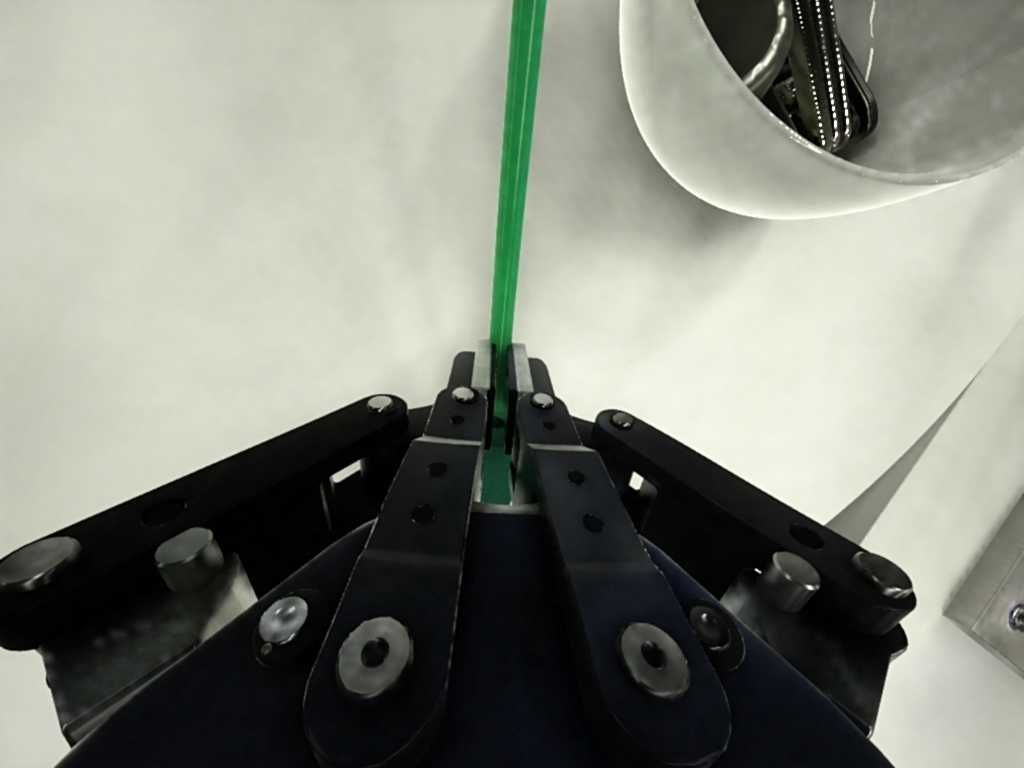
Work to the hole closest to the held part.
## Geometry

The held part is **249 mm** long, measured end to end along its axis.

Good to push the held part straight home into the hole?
Not yet. Swing the held part's rear end 7° to the right and 4° further from the camera, pivoting on its leading end. Then guide it straight in.
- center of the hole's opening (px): x=492, y=421
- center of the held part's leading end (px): x=495, y=406
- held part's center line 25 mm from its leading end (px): x=501, y=345
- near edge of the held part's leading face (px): x=494, y=411
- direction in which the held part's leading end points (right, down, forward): [-0.10, 0.89, 0.45]
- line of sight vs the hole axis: 61°
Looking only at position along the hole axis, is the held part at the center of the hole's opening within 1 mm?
no
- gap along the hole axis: 6.5 mm
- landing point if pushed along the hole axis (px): x=491, y=420
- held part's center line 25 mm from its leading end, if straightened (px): x=510, y=345
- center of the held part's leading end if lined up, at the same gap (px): x=495, y=407
